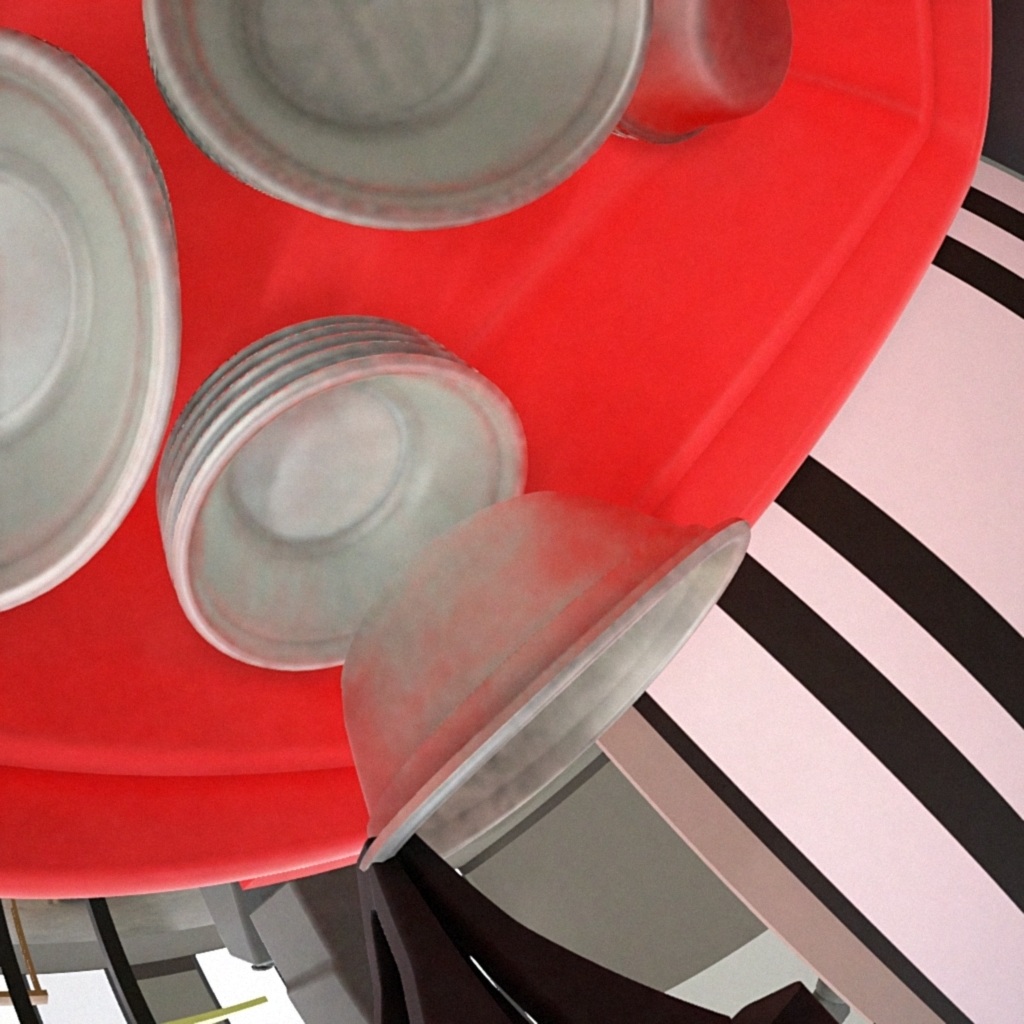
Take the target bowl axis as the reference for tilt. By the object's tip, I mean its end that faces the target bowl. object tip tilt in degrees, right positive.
-4
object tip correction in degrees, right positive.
4
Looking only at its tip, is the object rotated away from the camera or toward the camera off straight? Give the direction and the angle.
Toward the camera, 4°
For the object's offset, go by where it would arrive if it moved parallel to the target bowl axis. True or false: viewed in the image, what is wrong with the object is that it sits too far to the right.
True
